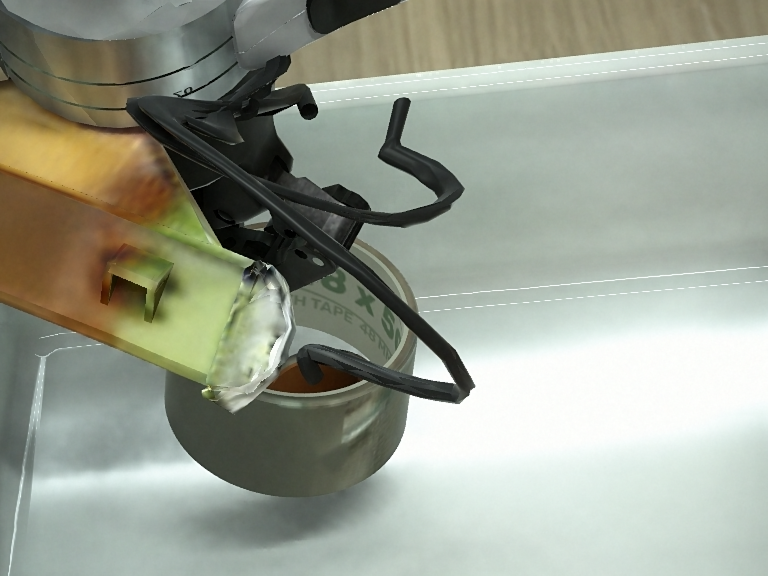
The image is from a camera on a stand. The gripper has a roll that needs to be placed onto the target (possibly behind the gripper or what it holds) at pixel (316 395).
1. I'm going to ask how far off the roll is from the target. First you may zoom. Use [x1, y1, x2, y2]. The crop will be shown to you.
[50, 166, 460, 576]
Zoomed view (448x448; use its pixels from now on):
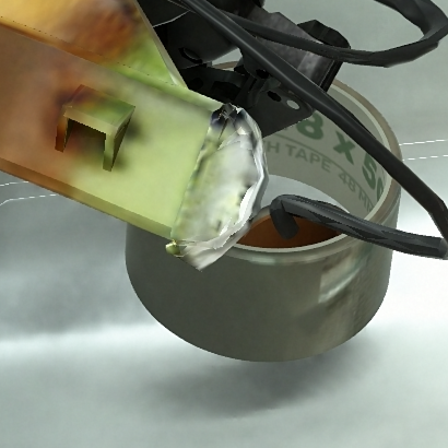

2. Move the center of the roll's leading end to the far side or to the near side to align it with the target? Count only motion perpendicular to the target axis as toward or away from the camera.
far side

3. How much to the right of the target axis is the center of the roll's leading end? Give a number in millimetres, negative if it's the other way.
-11

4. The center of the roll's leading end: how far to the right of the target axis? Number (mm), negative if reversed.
-11

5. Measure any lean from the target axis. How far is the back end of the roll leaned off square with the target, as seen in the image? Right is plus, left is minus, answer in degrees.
12.8°

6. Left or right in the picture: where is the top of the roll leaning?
Right

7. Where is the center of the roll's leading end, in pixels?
(257, 259)

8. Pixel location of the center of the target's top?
(290, 250)

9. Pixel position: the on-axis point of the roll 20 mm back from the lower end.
(261, 217)

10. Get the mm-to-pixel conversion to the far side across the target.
2.2

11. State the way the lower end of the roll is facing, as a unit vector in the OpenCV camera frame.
[-0.09, 0.70, 0.71]

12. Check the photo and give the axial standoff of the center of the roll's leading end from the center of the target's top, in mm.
13

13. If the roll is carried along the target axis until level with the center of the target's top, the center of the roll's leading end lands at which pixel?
(264, 285)
